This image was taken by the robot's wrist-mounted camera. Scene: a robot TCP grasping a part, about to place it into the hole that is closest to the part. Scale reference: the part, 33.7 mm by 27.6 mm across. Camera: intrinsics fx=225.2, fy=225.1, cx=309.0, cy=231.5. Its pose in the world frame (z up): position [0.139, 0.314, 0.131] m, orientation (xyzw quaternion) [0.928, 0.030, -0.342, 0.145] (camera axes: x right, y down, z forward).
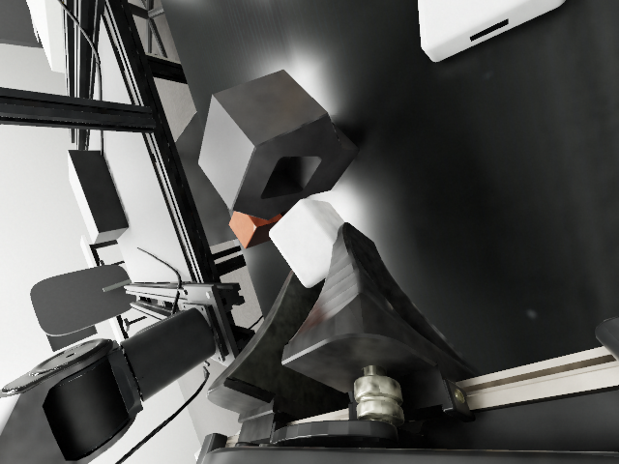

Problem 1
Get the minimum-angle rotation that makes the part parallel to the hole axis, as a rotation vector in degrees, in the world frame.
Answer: [-1, -1, 3]
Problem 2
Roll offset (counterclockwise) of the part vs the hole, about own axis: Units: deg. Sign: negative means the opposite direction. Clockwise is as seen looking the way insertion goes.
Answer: -18
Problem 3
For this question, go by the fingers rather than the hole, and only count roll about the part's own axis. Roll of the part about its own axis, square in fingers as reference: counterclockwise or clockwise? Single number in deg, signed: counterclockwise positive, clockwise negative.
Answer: -9
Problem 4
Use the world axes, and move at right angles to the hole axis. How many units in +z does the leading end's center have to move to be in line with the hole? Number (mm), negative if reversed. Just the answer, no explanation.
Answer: -6.7
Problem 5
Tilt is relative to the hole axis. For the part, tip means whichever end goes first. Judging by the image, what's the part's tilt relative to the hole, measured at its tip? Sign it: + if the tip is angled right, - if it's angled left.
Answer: 2°
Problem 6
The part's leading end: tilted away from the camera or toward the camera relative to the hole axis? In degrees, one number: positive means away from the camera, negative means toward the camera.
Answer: -3
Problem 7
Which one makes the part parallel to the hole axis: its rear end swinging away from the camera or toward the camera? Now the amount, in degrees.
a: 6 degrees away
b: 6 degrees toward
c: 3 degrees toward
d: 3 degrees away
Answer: c
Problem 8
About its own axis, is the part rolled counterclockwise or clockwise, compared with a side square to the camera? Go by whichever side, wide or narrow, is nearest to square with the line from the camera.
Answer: Counterclockwise
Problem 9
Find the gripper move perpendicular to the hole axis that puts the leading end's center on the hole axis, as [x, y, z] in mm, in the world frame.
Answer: [5.2, 5.9, -6.7]
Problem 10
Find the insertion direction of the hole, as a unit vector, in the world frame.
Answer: [-0.74, 0.67, 0.00]
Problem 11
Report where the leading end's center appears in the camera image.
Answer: [299, 215]
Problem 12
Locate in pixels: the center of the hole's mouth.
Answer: [292, 177]
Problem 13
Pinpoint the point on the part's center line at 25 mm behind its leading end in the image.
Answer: [326, 252]
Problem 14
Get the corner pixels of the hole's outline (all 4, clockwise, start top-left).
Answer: [279, 156], [324, 156], [301, 192], [258, 199]
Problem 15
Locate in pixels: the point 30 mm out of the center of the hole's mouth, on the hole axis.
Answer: [325, 216]
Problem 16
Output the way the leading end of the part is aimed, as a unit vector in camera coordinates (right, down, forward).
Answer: [-0.58, -0.78, 0.22]
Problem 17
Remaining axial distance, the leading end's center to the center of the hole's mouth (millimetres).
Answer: 20.0 mm
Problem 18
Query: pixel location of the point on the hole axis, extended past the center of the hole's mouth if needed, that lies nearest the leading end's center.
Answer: [314, 203]
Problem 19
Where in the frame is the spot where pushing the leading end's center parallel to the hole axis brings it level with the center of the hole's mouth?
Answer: [278, 189]
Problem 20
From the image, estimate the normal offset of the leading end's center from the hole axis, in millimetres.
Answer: 10.4 mm
